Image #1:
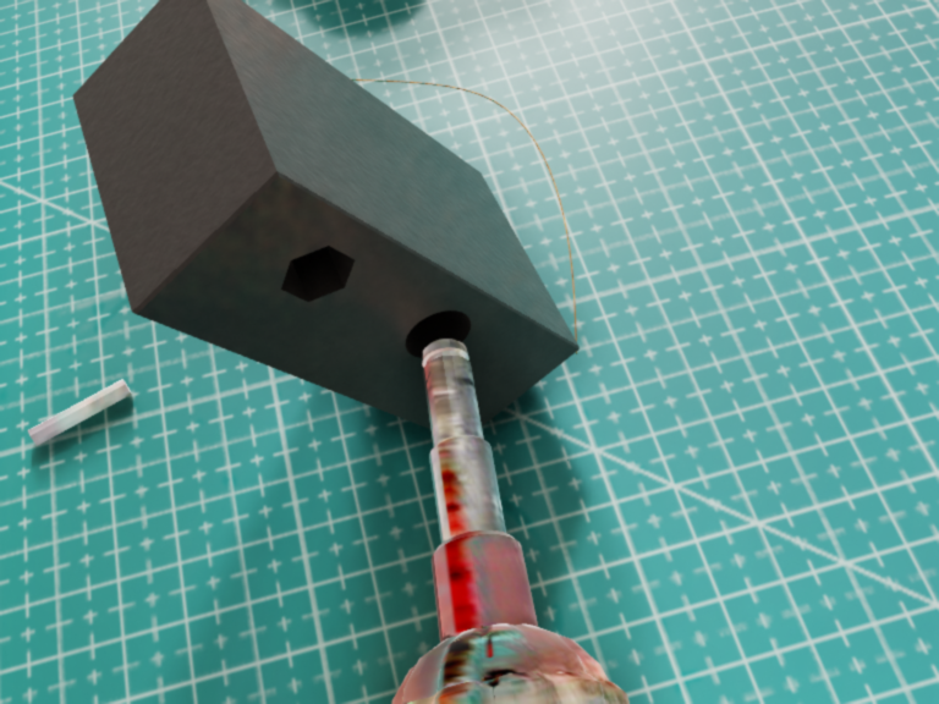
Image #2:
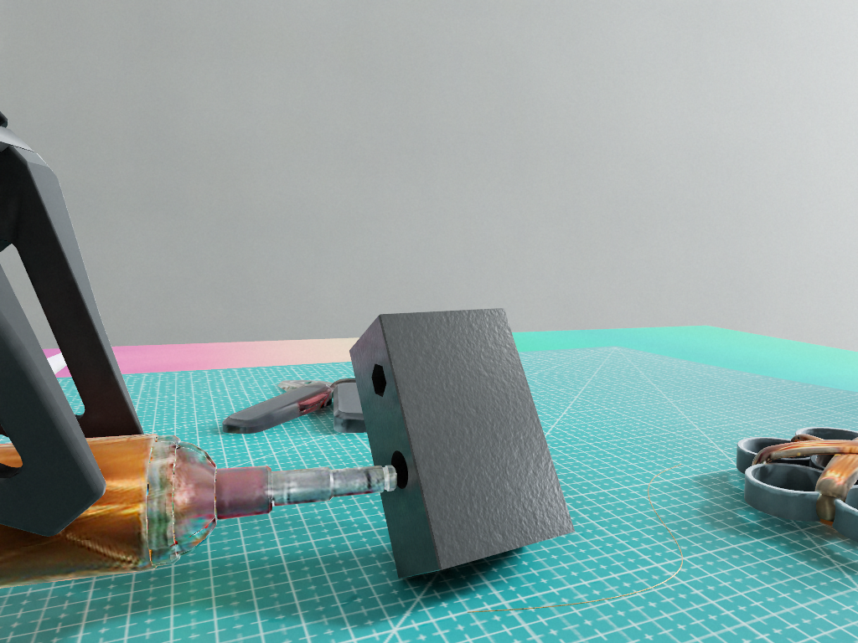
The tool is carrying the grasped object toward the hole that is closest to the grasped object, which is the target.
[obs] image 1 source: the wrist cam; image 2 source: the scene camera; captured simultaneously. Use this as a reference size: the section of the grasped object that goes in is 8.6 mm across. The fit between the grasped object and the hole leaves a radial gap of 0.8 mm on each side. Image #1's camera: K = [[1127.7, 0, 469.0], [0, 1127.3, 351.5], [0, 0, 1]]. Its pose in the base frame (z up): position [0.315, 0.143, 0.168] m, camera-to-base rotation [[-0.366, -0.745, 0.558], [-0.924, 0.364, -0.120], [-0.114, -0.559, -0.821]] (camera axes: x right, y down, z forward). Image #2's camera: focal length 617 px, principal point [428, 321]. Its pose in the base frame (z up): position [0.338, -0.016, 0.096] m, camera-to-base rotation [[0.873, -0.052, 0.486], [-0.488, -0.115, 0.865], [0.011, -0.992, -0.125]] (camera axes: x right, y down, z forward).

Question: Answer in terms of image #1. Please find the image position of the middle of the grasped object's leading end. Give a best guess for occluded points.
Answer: [443, 349]

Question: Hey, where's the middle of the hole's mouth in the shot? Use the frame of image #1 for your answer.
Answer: [438, 334]

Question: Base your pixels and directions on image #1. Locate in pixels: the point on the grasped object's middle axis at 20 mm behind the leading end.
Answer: [462, 468]

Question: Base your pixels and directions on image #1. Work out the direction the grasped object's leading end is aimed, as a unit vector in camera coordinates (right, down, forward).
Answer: [-0.14, -0.81, 0.57]

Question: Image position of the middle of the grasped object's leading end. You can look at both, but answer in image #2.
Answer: [395, 477]

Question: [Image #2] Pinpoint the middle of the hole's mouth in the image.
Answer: [399, 469]

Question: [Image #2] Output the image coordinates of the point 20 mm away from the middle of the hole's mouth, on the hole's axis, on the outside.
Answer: [328, 483]

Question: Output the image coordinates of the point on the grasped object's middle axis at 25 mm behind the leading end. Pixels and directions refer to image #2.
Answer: [299, 486]

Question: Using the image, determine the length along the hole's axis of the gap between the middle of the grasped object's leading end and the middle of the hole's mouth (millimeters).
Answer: 1

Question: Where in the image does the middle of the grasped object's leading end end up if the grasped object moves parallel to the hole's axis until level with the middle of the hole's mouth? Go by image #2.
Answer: [399, 476]

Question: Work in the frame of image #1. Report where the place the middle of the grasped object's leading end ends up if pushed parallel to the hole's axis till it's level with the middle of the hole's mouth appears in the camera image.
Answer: [440, 342]

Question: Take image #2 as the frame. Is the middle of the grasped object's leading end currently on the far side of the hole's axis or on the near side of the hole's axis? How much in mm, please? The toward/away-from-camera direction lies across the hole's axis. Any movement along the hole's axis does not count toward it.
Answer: 1 mm to the far side

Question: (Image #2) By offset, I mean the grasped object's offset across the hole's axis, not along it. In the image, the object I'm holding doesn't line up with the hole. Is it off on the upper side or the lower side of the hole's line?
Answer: lower

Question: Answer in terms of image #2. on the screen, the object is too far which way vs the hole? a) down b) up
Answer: a

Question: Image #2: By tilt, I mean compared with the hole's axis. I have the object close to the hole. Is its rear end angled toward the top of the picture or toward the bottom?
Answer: Top

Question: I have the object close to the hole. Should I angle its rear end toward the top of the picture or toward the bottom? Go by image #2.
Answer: Bottom

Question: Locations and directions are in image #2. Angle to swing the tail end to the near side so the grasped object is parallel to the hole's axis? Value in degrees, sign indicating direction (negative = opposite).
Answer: 12

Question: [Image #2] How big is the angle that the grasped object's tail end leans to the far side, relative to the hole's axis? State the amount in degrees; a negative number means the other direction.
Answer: 12
